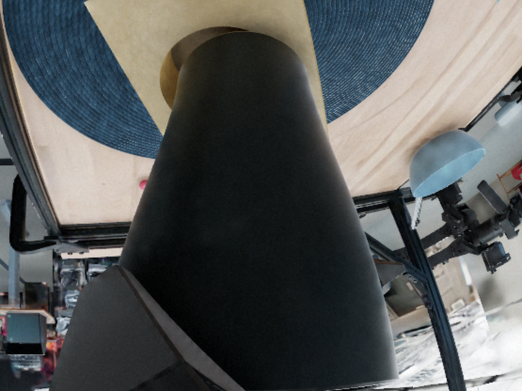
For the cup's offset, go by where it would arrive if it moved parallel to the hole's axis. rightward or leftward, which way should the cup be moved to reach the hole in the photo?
leftward
